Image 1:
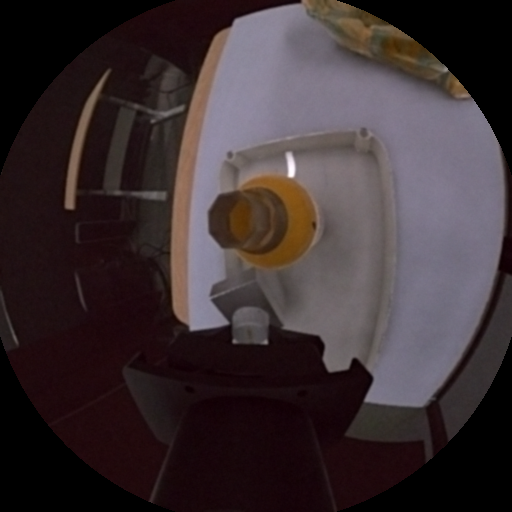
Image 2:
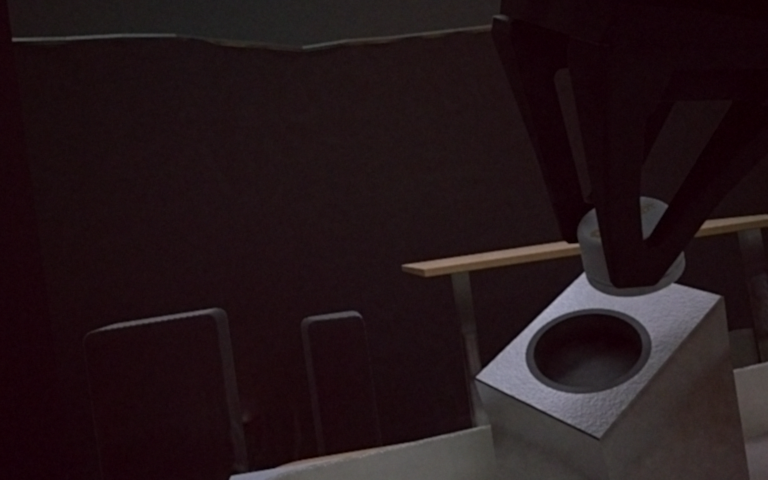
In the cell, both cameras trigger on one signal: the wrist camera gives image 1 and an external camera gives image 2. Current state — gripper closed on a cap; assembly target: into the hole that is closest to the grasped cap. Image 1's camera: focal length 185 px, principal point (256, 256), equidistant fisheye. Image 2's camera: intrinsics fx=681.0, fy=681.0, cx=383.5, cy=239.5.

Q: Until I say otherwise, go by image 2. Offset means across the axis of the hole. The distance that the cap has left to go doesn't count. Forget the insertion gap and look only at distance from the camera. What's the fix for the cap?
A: Move it toward the camera.
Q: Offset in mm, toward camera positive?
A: -9.8 mm
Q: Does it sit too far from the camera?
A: Yes.
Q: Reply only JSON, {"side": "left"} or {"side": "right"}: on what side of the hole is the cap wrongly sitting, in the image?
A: {"side": "right"}
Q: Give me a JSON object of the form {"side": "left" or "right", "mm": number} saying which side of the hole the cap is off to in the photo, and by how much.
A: {"side": "right", "mm": 20.7}
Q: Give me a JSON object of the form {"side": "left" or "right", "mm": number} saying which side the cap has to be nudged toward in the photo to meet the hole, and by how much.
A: {"side": "left", "mm": 20.7}
